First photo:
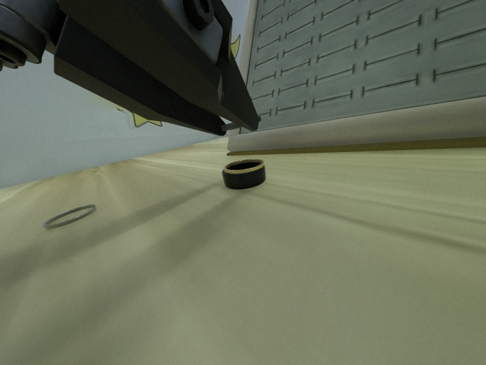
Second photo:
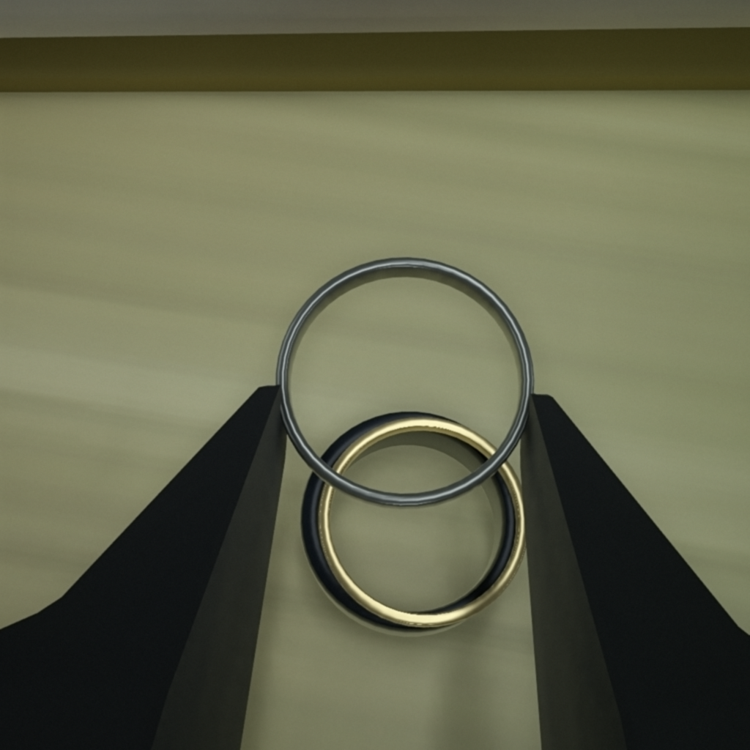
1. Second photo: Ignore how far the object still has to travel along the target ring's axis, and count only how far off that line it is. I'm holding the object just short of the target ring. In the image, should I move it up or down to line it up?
down
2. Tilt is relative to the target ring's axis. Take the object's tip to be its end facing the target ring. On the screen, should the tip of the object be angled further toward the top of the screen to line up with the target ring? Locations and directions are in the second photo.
No
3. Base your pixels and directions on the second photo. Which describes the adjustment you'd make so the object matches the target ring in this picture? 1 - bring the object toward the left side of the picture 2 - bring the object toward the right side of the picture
2
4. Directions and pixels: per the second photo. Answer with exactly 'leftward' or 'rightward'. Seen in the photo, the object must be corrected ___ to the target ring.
rightward
